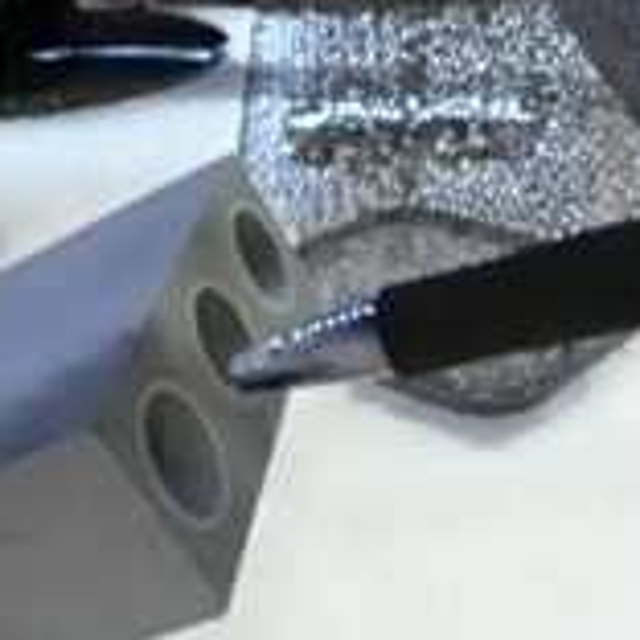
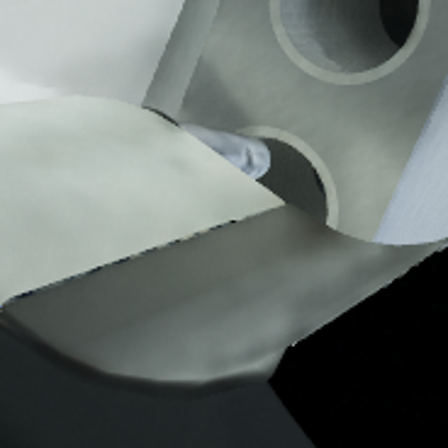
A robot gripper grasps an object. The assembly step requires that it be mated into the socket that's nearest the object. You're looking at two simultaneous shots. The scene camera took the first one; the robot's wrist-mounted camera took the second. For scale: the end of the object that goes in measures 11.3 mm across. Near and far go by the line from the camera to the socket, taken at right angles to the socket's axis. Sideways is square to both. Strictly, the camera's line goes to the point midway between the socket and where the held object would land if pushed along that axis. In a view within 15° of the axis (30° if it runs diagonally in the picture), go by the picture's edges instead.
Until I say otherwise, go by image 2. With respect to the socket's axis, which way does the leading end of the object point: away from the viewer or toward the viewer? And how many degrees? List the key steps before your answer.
If it were straight, the object would be seen about 25° from end-on
It's seen about 30° from end-on
Its back end leans 30 - 25 = 5° away from the viewer, so its leading end points toward the viewer
Answer: Toward, 5°

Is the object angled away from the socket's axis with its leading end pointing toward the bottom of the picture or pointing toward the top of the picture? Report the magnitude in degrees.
Down, 5°
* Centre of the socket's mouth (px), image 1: [228, 342]
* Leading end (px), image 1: [238, 375]
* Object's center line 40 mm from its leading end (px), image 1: [572, 290]
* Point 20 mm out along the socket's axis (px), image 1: [377, 280]
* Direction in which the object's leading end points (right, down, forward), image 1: [-0.91, 0.17, 0.38]
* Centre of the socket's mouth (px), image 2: [262, 204]
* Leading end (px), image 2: [252, 158]
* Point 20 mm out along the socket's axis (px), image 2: [171, 239]
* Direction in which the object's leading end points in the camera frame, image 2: [0.59, 0.00, 0.81]
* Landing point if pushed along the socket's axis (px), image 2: [255, 157]
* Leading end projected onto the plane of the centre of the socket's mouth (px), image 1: [232, 378]

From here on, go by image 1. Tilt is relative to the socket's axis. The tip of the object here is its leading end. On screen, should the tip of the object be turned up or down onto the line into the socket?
down

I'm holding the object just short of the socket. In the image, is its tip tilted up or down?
Up
